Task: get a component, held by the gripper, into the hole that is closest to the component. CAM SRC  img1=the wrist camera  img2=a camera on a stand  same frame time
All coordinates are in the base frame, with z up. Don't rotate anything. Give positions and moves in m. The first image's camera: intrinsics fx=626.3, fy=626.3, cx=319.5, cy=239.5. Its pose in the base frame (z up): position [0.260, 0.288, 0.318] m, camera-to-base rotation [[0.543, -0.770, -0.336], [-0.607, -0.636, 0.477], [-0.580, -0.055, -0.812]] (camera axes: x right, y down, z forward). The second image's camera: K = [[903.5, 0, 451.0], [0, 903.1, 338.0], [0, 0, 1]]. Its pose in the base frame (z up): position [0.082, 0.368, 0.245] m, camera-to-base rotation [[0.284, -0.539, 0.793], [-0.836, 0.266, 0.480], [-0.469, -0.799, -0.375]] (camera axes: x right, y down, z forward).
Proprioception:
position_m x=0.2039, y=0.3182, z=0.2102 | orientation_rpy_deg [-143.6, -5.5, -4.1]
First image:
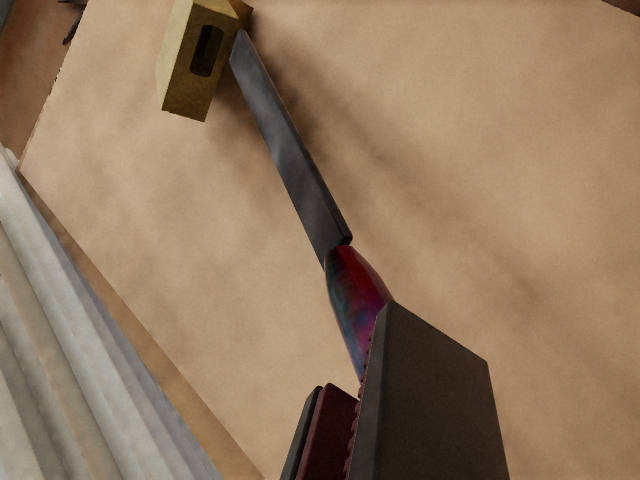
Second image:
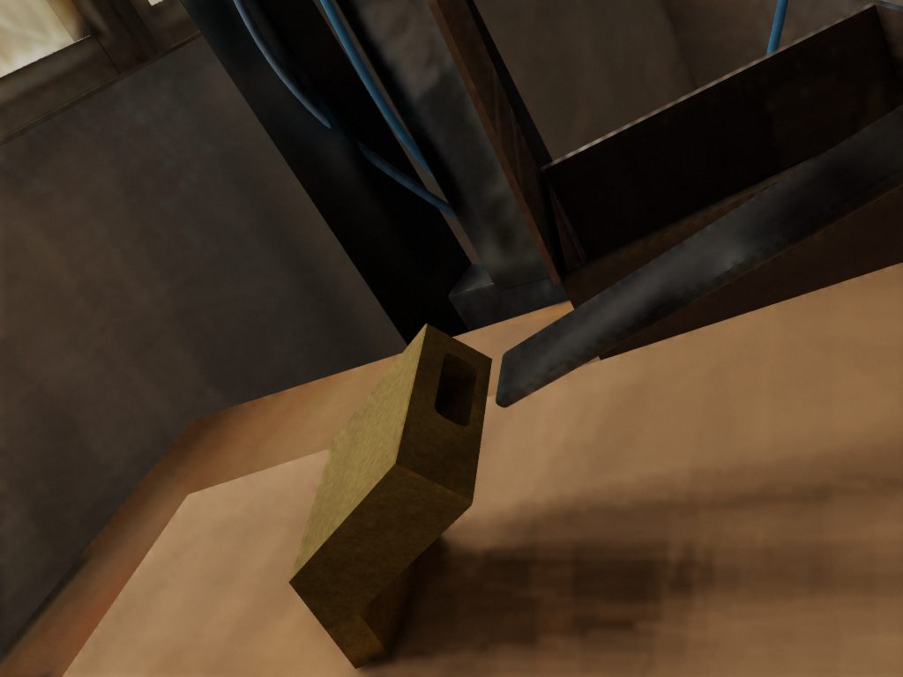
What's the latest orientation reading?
[-143.6, -5.5, -4.1]
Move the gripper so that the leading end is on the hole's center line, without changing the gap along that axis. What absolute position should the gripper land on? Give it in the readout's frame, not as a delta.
x=0.1968, y=0.3217, z=0.2166
